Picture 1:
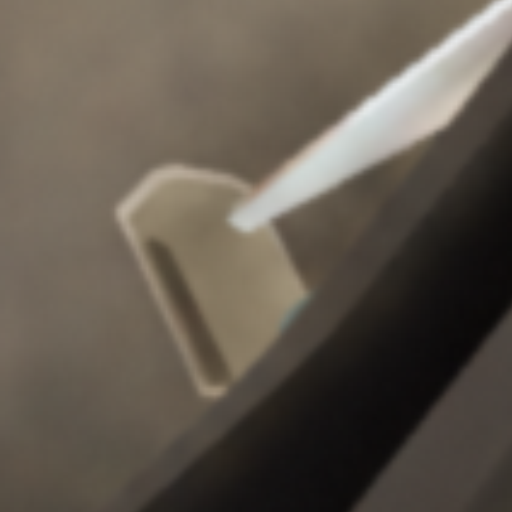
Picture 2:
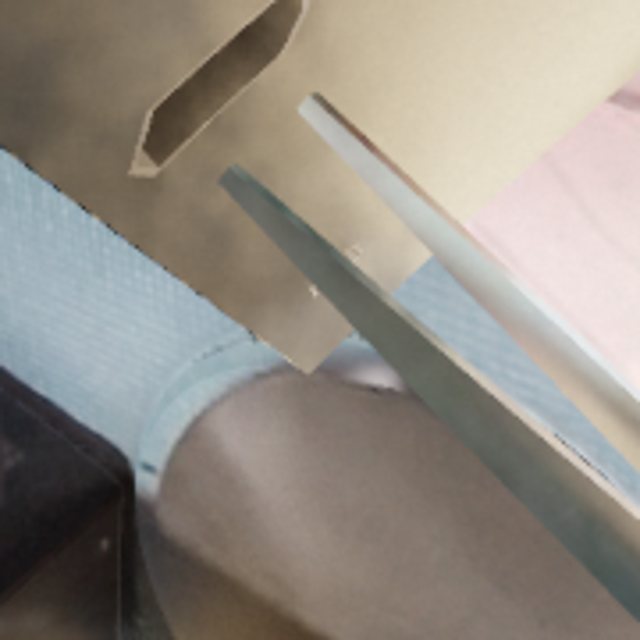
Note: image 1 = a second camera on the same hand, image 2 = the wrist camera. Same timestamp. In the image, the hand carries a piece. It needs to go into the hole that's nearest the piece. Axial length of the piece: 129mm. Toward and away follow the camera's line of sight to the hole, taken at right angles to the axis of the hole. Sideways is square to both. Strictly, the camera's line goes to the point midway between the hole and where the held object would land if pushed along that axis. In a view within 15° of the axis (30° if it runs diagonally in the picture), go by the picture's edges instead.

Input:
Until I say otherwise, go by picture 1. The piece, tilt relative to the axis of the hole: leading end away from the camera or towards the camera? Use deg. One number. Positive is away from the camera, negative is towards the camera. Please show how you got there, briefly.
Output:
If it were straight, the piece would be seen about 24° from end-on
It's seen about 27° from end-on
Its tail end leans 27 - 24 = 3° away from the camera, so its leading end points towards the camera
=> -3
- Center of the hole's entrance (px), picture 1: [228, 289]
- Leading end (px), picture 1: [264, 273]
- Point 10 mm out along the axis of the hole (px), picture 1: [287, 258]
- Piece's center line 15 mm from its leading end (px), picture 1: [365, 207]
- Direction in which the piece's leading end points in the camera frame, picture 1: [-0.47, 0.39, 0.79]
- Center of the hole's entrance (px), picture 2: [217, 82]
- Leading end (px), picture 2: [264, 134]
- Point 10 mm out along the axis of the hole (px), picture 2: [309, 177]
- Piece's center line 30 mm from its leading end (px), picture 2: [575, 429]
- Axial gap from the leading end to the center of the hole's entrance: 5.3 mm
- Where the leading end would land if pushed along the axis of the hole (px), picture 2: [217, 85]
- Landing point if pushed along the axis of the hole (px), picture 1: [233, 289]
